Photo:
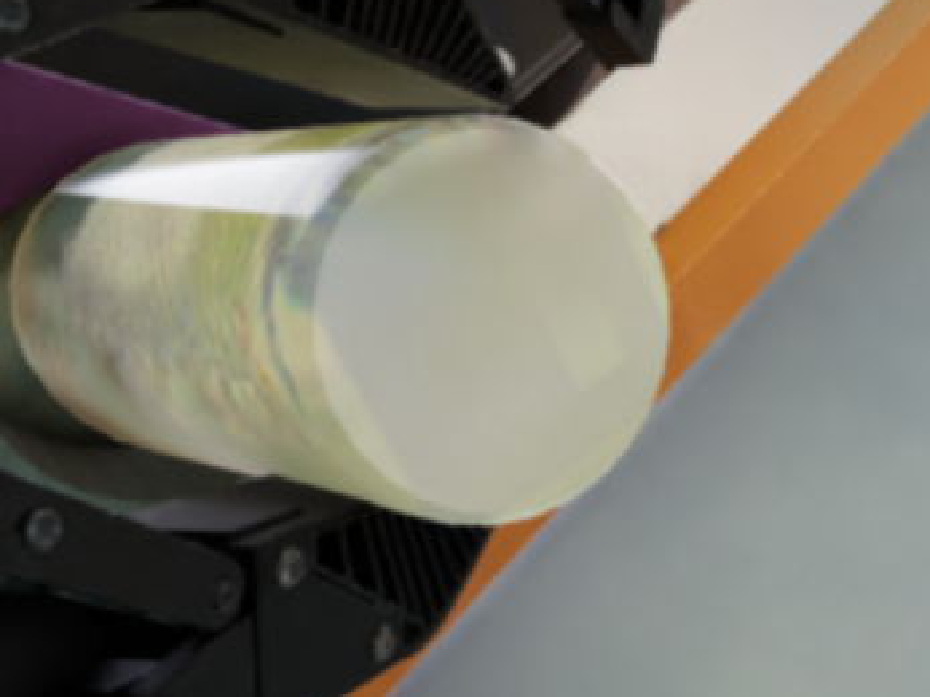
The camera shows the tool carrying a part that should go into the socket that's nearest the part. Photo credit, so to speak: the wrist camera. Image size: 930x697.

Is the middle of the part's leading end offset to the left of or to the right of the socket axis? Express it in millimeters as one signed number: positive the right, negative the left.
7.4

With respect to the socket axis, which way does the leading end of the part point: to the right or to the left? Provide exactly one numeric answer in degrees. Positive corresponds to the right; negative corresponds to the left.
-3

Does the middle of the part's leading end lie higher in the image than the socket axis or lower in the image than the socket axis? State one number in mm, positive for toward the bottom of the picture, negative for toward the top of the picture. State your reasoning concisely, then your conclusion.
Leading end at (207, 300), socket at (174, 354)
Gap along the axis ≈ 6.9 mm
Pushed straight in, it lands at (197, 293)
Its miss has a component of 54.9 px toward the top of the picture
Scale that way ≈ 4.44 px/mm
Offset = 54.9 / 4.44 = 12.4 mm
So: -12.4

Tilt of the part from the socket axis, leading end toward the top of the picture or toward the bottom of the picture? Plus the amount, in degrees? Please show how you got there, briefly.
Leading end at (207, 300)
50 mm back along its center line: (294, 306)
If it were straight, that would be at (292, 359)
The difference has a component of 49.1 px toward the top of the picture
At about 5.21 px/mm, that's 49.1 / 5.21 = 9.4 mm
Its rear end leans asin(9.4 / 50) = 11° that way, so its leading end points toward the bottom of the picture
So: 11° down
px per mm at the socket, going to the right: 5.2
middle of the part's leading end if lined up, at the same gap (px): (183, 362)
